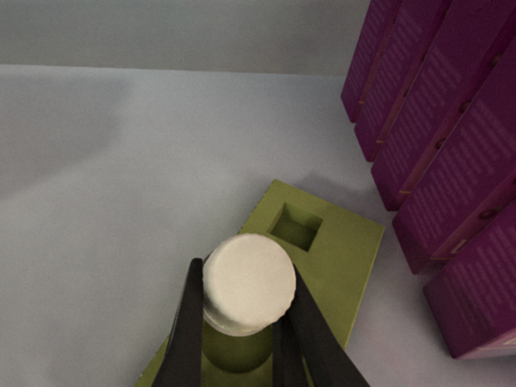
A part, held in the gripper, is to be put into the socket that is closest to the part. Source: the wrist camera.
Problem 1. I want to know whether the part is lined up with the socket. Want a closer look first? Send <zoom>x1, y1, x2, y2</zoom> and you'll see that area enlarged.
<zoom>120, 180, 320, 380</zoom>
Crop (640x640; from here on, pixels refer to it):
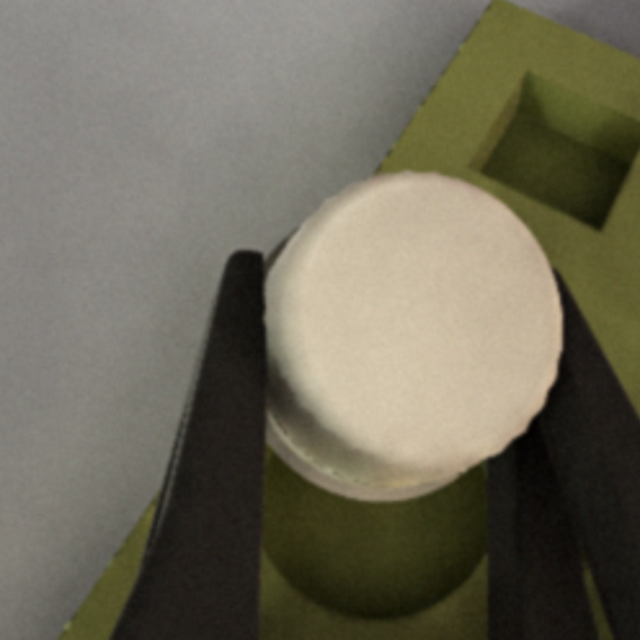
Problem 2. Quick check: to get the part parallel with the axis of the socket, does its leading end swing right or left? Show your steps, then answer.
Leading end at (379, 347)
20 mm back along its center line: (429, 310)
If it were straight, that would be at (388, 261)
The difference has a component of 46.4 px right
At about 10.04 px/mm, that's 46.4 / 10.04 = 4.6 mm
Its top leans asin(4.6 / 20) = 13° that way, so its leading end points left
=> right
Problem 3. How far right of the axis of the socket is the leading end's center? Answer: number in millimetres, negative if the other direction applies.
-1.8
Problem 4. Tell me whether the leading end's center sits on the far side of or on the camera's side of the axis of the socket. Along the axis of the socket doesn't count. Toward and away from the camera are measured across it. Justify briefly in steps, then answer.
Leading end at (379, 347), socket at (377, 480)
Gap along the axis ≈ 30.6 mm
Pushed straight in, it lands at (368, 444)
Its miss has a component of 34.8 px away from the camera
Scale that way ≈ 7.54 px/mm
Offset = 34.8 / 7.54 = 4.6 mm
=> far side
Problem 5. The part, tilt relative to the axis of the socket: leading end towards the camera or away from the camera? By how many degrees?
away, 12 deg
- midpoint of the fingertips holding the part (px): (384, 281)
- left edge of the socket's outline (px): (252, 466)
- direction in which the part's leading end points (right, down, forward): [-0.30, 0.42, 0.86]
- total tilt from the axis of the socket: 18 deg
